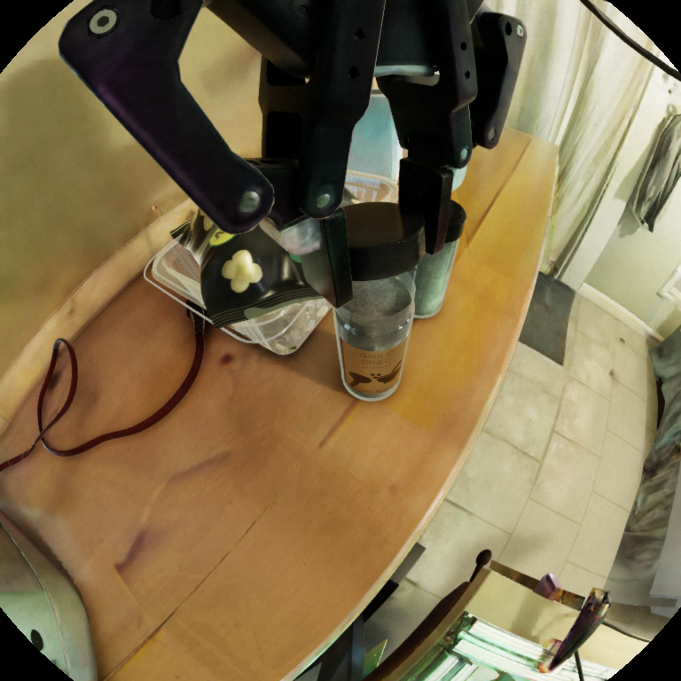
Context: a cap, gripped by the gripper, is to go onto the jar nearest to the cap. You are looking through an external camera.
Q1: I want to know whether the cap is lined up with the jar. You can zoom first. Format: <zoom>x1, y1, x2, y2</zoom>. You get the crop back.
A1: <zoom>260, 160, 480, 380</zoom>
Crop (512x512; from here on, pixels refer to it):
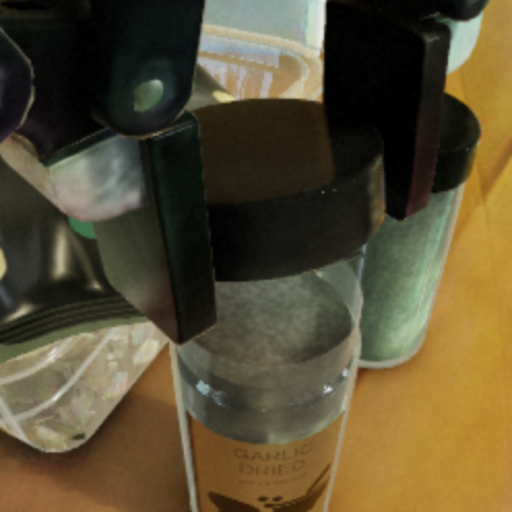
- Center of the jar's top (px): [265, 319]
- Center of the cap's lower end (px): [254, 209]
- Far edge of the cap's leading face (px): [257, 157]
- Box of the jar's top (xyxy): [181, 261, 350, 387]
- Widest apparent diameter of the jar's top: 170 px
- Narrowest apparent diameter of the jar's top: 125 px
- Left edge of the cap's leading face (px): [128, 221]
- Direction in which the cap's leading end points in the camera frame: [0.16, 0.69, 0.71]
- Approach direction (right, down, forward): [0.07, 0.57, 0.82]
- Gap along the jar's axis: 33.4 mm
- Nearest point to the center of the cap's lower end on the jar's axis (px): [268, 193]
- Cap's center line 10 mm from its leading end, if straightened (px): [254, 162]
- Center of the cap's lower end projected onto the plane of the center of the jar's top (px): [254, 337]
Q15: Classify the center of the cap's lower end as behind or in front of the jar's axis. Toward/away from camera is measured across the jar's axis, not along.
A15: In front
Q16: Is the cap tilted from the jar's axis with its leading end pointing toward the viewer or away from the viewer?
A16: Toward
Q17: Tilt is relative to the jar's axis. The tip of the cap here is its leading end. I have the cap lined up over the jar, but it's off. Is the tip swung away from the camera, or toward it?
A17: Toward the camera.
